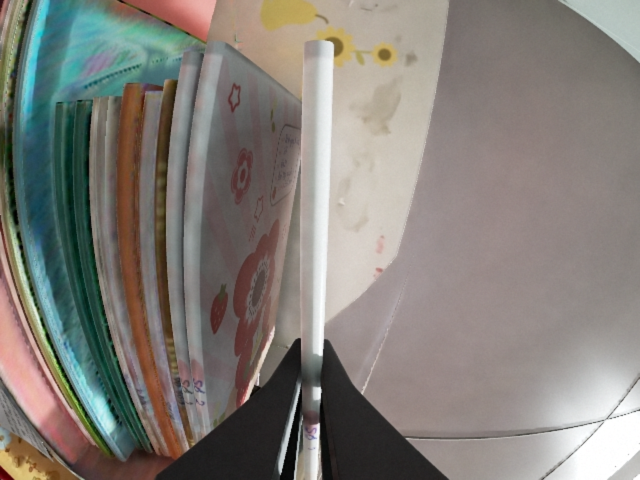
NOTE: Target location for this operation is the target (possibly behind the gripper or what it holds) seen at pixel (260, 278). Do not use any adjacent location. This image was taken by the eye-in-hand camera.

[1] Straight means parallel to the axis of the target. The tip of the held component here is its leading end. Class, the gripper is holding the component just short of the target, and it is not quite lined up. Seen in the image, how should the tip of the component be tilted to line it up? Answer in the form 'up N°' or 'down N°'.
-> up 11°
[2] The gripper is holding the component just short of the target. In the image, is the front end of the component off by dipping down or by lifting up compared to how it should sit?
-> down
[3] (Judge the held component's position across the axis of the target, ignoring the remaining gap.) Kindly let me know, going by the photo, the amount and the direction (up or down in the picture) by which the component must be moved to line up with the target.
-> Up, 4 mm
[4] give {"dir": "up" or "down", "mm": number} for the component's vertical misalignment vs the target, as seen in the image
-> {"dir": "down", "mm": 4}
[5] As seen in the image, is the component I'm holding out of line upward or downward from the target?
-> downward
